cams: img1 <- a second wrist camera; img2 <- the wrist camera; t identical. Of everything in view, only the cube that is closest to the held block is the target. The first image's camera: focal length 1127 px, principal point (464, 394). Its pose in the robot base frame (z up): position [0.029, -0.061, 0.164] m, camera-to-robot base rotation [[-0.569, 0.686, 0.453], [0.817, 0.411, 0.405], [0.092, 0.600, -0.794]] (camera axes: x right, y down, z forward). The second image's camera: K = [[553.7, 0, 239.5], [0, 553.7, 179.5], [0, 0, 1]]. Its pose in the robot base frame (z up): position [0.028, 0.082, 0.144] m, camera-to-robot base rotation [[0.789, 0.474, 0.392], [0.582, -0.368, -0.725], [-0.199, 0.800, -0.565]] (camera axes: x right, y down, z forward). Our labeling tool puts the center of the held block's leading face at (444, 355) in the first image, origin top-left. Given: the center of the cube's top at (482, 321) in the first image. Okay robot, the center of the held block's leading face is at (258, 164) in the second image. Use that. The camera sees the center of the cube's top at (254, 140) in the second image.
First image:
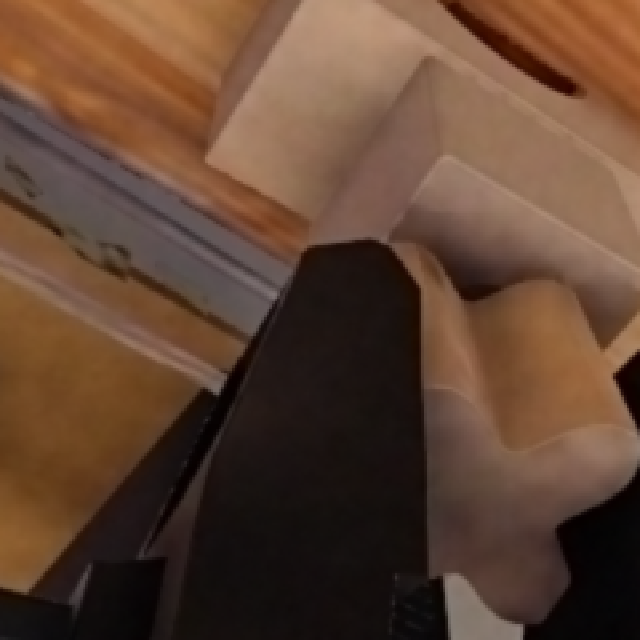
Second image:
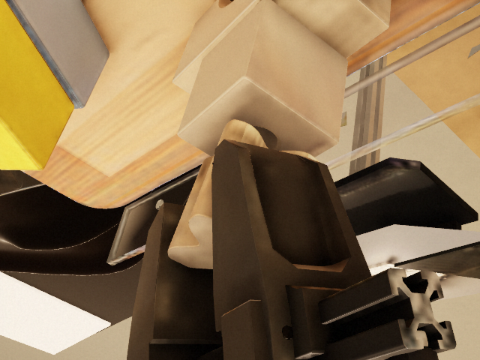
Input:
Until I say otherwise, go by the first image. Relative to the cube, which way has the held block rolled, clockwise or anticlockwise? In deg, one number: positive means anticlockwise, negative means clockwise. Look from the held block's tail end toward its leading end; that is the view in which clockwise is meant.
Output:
14
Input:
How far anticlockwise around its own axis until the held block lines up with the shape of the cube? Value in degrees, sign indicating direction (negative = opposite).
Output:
-14
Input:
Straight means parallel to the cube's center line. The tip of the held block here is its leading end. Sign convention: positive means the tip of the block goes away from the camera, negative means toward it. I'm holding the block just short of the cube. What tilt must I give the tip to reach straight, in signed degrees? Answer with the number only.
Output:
-3
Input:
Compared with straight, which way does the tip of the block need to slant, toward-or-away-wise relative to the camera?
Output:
Toward the camera
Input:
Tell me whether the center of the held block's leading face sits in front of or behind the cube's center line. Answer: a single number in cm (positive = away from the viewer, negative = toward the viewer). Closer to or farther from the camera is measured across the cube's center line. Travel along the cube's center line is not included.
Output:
0.12
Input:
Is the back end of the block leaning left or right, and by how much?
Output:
Right, 3°
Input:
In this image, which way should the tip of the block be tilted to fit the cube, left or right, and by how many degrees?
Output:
Right, 3 degrees
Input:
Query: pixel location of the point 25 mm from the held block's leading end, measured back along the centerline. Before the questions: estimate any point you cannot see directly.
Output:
(478, 496)
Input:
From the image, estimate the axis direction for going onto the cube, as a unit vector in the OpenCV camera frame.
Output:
[-0.09, -0.60, 0.79]
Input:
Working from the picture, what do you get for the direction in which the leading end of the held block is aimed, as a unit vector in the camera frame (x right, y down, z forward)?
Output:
[-0.14, -0.55, 0.82]
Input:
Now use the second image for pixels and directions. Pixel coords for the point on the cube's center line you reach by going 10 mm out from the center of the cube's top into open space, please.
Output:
(246, 172)
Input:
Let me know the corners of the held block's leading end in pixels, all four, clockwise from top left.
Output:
(232, 114), (324, 160), (280, 206), (198, 167)
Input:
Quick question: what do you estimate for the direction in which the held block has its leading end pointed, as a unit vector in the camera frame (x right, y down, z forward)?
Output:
[0.25, -0.76, 0.60]
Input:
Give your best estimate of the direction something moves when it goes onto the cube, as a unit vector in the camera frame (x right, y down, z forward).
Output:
[0.20, -0.80, 0.57]
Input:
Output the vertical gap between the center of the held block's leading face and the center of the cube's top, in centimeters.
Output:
0.38 cm
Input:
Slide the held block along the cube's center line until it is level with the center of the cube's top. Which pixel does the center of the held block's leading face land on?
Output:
(260, 152)
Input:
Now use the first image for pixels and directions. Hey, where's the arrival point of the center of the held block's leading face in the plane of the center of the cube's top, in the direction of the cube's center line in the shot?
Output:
(442, 336)
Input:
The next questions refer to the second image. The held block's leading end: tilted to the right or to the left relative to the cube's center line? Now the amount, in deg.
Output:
Right, 4°
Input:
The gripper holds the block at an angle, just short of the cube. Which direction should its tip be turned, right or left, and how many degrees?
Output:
Left, 4 degrees
